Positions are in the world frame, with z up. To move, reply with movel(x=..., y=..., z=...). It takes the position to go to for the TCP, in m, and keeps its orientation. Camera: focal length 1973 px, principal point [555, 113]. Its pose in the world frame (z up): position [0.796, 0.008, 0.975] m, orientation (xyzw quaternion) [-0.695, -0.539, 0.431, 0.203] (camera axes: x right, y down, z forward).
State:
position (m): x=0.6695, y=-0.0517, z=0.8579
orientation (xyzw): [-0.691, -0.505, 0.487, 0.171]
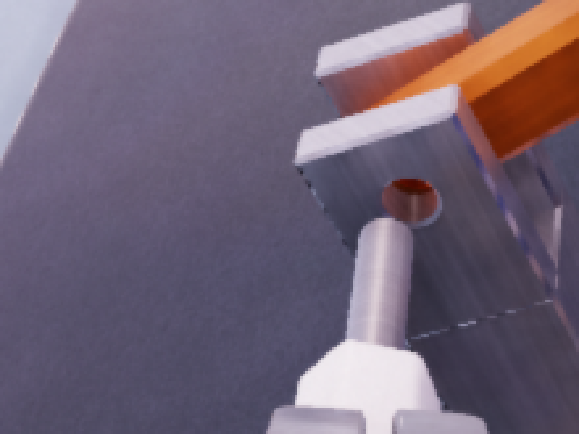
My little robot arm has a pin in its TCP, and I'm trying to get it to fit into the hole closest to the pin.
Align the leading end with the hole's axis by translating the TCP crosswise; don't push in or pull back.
movel(x=0.6697, y=-0.0502, z=0.8569)
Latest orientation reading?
[-0.691, -0.505, 0.487, 0.171]
